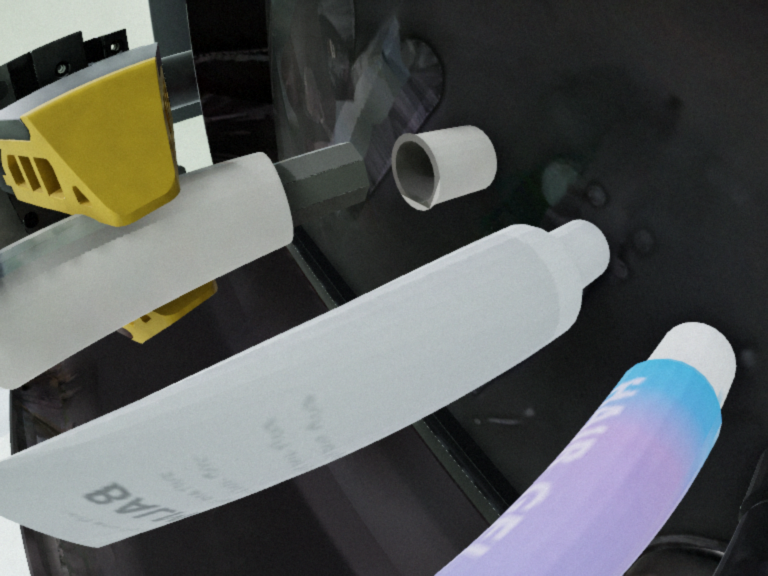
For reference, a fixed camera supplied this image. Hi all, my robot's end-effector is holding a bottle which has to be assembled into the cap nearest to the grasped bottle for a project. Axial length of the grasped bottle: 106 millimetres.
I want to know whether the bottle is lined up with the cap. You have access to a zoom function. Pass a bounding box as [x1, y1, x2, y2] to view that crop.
[110, 0, 460, 350]
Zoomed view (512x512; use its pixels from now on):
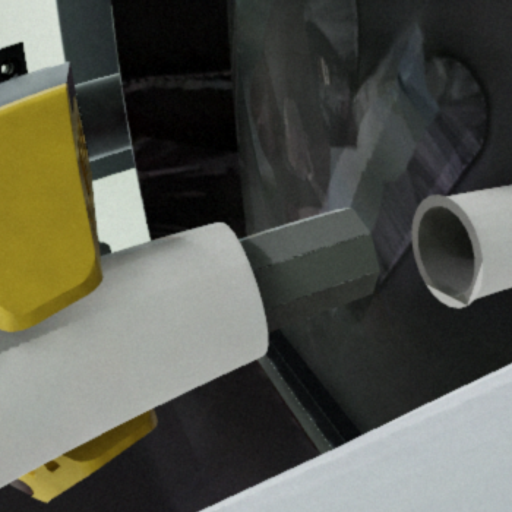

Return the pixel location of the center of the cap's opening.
(445, 251)

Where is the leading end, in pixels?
(354, 251)

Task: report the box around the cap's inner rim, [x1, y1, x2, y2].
[418, 206, 475, 295]

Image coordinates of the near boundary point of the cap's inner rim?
(473, 245)

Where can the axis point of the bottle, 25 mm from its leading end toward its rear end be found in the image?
(225, 293)

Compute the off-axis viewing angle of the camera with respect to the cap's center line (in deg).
55.7

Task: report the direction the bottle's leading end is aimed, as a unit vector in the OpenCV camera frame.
[0.83, -0.39, 0.39]

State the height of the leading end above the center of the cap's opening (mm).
19

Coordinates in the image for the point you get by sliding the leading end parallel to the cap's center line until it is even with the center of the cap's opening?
(439, 228)

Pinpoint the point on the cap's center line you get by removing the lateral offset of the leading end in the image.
(361, 276)

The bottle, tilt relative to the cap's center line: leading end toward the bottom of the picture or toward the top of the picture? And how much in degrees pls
0.8° up
